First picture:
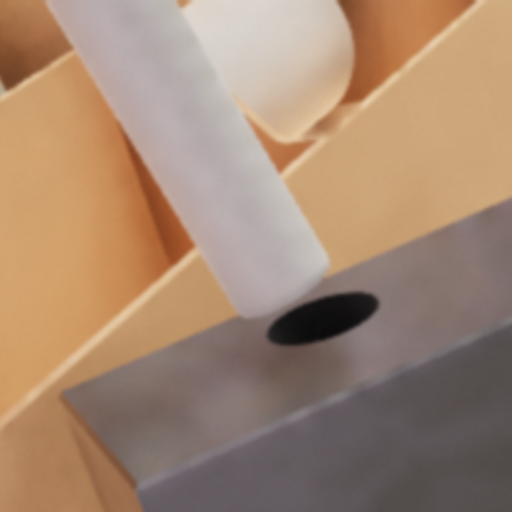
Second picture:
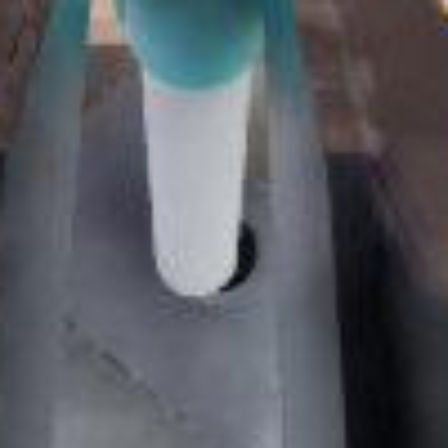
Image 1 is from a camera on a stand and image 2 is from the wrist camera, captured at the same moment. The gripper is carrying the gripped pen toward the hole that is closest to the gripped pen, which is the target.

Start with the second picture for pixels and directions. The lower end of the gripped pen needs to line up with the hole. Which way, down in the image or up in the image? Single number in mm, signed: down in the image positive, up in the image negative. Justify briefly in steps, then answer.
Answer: Leading end at (196, 258), hole at (222, 261)
Gap along the axis ≈ 4.2 mm
Pushed straight in, it lands at (195, 257)
Its miss has a component of 3.4 px up in the image
Scale that way ≈ 8.13 px/mm
Offset = 3.4 / 8.13 = 0.4 mm
So: +0.4
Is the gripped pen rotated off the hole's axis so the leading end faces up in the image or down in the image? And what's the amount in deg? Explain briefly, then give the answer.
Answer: Leading end at (196, 258)
50 mm back along its center line: (196, 135)
If it were straight, that would be at (197, 273)
The difference has a component of 138.2 px up in the image
At about 10.23 px/mm, that's 138.2 / 10.23 = 13.5 mm
Its rear end leans asin(13.5 / 50) = 16° that way, so its leading end points down in the image
So: Down, 16°
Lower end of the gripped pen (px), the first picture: (289, 295)
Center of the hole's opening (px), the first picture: (322, 318)
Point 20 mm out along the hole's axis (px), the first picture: (258, 122)
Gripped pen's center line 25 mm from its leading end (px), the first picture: (146, 60)
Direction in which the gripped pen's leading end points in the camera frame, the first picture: [0.51, 0.82, 0.27]
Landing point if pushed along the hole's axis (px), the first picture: (302, 334)
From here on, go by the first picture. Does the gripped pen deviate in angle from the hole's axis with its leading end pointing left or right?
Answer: Right
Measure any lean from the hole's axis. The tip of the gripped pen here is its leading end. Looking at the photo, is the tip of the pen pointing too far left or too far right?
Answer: It's pointing too far right.
